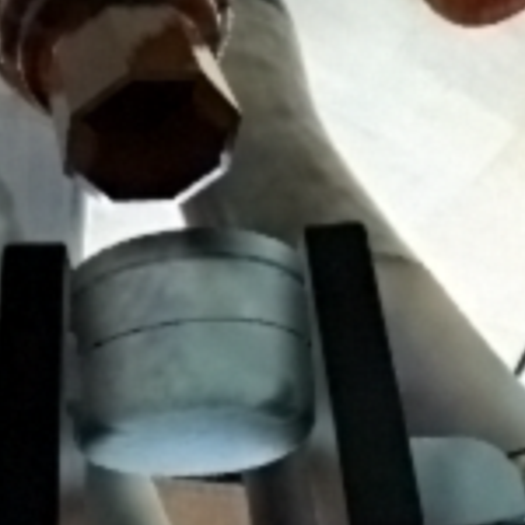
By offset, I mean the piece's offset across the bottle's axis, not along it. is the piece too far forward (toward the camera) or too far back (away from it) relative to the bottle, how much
too far back, 8.1 mm
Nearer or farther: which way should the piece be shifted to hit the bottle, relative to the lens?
Nearer
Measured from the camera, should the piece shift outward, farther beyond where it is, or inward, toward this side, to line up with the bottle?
Inward
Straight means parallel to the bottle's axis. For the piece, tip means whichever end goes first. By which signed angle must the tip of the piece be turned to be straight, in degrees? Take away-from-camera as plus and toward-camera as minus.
+11°
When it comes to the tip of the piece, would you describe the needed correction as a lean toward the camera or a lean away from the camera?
Away
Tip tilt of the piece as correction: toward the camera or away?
As correction, the tip should be tilted 11° away from the camera.
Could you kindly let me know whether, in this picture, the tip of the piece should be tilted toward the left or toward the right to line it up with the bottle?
The tip should be tilted toward the left.
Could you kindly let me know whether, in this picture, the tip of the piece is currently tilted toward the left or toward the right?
The tip is tilted toward the right.
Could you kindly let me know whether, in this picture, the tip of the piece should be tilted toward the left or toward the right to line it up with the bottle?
The tip should be tilted toward the left.
